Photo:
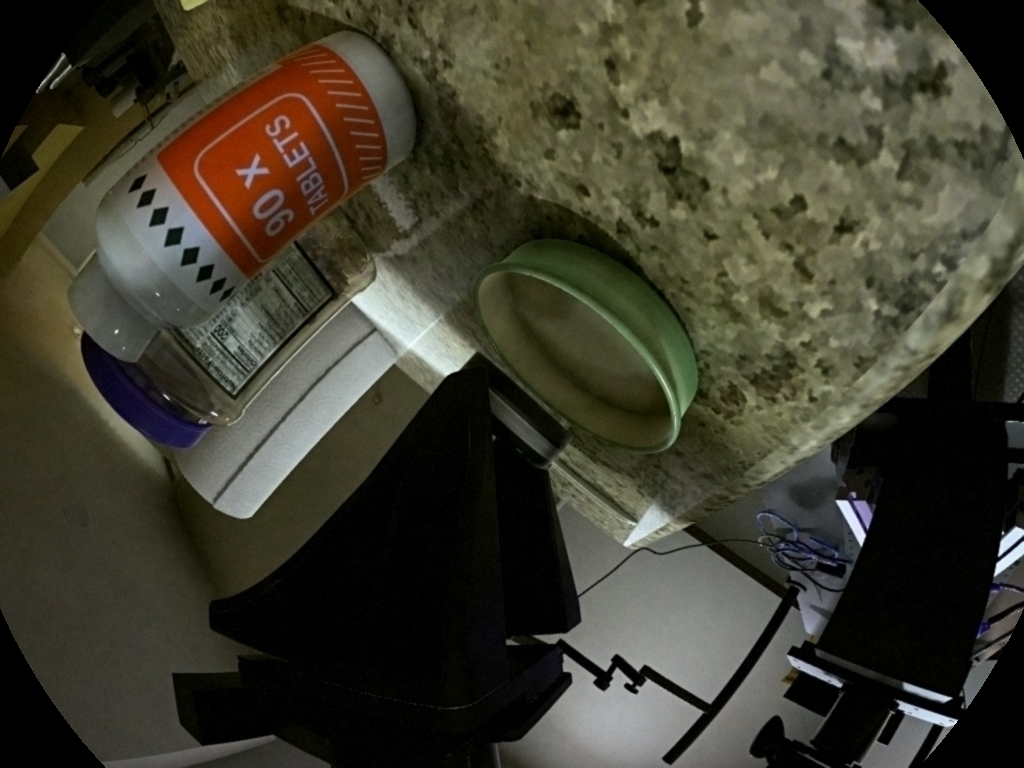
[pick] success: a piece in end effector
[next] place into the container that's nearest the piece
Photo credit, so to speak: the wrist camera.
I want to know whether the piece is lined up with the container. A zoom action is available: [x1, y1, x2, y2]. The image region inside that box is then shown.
[360, 160, 740, 540]
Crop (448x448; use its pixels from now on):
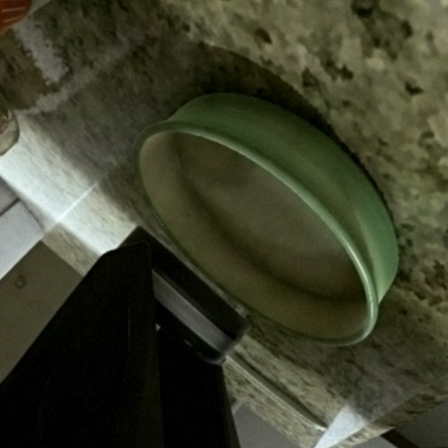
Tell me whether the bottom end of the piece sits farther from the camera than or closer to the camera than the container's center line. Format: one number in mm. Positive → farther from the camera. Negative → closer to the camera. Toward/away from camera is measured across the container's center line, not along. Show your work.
Leading end at [195, 275], container at [240, 249]
Gap along the axis ≈ 8.9 mm
Pushed straight in, it lands at [216, 252]
Its miss has a component of 18.2 px farther from the camera
Scale that way ≈ 1.44 px/mm
Offset = 18.2 / 1.44 = 12.6 mm
=> 12.6
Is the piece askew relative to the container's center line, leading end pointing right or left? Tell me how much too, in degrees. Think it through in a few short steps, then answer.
Leading end at [195, 275]
10 mm back along its center line: [170, 303]
If it were straight, that would be at [170, 303]
The difference has a component of 0.3 px left
At about 3.82 px/mm, that's 0.3 / 3.82 = 0.1 mm
Its back end leans asin(0.1 / 10) = 1° that way, so its leading end points right
=> 1° right
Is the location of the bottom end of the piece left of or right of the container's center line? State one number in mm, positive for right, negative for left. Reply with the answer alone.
-4.2
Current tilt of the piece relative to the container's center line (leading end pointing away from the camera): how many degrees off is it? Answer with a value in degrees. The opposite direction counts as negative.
-16
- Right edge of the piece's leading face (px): [251, 326]
